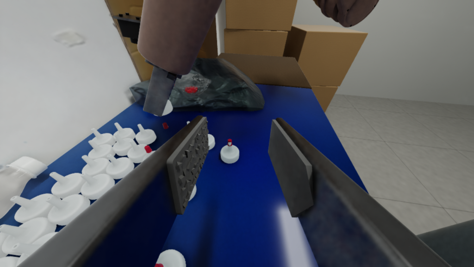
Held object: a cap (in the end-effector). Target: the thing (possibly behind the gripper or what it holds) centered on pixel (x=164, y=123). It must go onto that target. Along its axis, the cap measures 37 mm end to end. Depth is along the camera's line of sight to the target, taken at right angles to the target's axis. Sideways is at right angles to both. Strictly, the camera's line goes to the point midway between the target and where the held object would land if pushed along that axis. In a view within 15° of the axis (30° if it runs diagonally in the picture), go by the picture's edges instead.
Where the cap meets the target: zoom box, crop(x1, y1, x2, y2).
crop(100, 70, 200, 170)
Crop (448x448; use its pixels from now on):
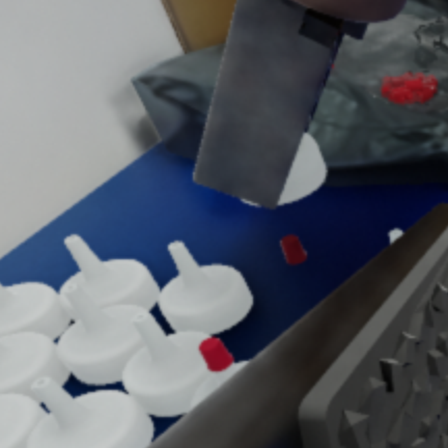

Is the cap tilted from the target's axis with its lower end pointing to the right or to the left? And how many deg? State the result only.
right, 2°

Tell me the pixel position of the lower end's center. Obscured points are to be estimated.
(282, 180)

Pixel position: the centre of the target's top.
(288, 239)

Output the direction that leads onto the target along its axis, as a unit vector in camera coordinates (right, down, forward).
[-0.02, 0.74, 0.67]

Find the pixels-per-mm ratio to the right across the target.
2.7

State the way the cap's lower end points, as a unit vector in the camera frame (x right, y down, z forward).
[0.00, 0.71, 0.70]

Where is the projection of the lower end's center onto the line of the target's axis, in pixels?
(266, 185)

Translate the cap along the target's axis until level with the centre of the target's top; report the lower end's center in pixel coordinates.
(303, 233)
